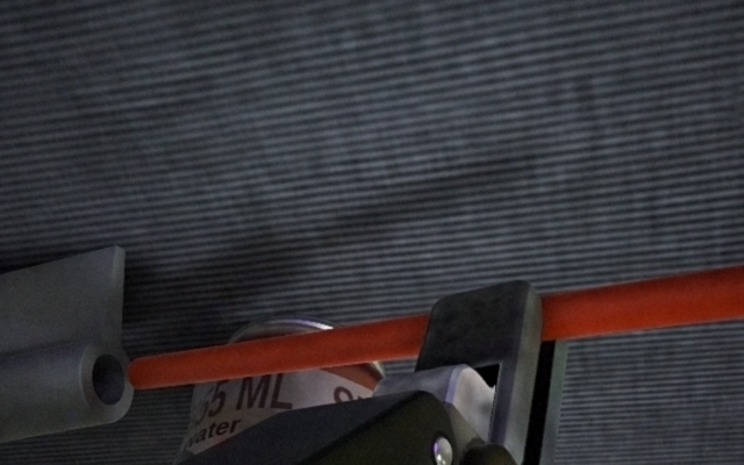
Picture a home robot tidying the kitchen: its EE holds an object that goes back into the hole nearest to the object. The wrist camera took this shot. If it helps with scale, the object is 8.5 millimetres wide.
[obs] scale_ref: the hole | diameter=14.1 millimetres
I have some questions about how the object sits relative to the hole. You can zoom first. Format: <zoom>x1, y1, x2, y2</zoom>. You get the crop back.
<zoom>20, 270, 200, 450</zoom>
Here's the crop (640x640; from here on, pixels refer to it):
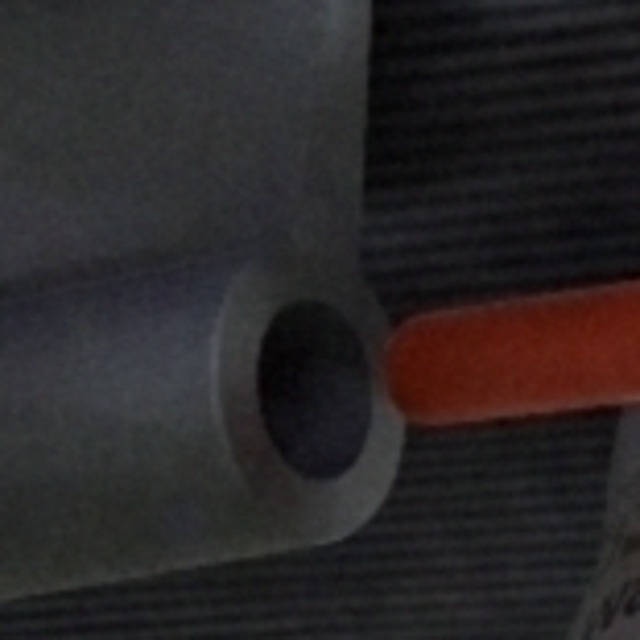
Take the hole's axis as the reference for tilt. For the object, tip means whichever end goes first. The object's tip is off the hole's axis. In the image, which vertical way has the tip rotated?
Up
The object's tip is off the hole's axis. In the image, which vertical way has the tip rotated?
Up
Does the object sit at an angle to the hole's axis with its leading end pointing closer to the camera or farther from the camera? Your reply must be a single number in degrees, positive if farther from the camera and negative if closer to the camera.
18
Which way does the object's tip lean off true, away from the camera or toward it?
Away
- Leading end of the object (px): (426, 369)
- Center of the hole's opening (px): (316, 389)
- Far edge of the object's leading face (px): (471, 361)
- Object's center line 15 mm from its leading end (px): (555, 351)
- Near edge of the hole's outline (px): (258, 400)
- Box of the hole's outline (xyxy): [256, 297, 372, 481]
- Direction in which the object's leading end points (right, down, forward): [-0.80, 0.19, 0.57]
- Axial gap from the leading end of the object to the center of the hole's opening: 8.5 mm
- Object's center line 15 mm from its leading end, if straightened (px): (596, 336)
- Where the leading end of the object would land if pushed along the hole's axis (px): (334, 387)
